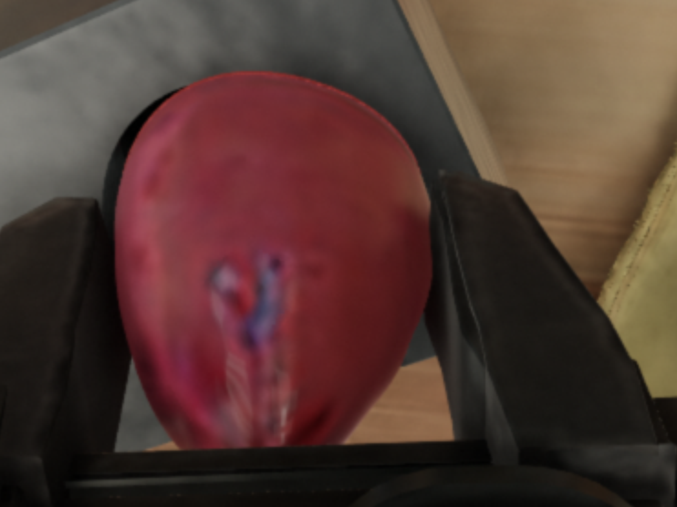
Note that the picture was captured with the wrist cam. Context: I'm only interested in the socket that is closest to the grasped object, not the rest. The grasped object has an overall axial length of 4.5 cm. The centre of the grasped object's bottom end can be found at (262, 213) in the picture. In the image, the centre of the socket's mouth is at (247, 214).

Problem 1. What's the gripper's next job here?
Swing the grasped object's rear end 4° away from the camera, pivoting on its leading end. Move the grasped object 2 mm left and 2 mm away from the camera. Then push it straight in.
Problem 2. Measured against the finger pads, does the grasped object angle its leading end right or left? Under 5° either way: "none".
none
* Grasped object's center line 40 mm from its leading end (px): (265, 408)
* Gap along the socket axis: 3 mm
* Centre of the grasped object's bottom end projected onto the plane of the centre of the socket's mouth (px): (261, 201)
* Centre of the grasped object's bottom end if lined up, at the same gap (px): (247, 226)
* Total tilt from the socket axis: 4°
